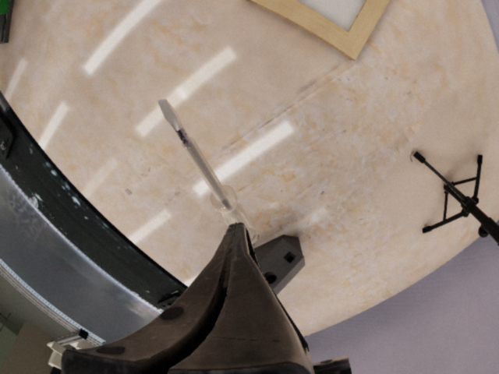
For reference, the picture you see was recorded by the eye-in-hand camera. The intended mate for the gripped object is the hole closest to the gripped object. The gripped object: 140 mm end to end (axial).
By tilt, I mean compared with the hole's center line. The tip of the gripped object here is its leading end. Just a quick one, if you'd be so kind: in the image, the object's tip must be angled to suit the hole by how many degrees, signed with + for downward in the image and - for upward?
+5°
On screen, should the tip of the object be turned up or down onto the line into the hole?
down
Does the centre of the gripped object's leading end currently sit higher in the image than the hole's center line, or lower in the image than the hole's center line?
Higher
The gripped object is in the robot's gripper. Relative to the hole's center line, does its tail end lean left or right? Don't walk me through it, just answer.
Right
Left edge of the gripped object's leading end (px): [242, 239]
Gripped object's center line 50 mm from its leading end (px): [234, 214]
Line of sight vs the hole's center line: 16°
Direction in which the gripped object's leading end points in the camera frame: [0.19, 0.47, 0.86]
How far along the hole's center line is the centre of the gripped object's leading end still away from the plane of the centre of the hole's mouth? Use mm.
Can't tell exactly from this far: roughly 102 to 134 mm. A closer look would settle it.
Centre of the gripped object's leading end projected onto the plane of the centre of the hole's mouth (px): [273, 274]
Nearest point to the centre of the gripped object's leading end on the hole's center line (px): [244, 243]
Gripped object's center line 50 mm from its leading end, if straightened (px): [230, 208]
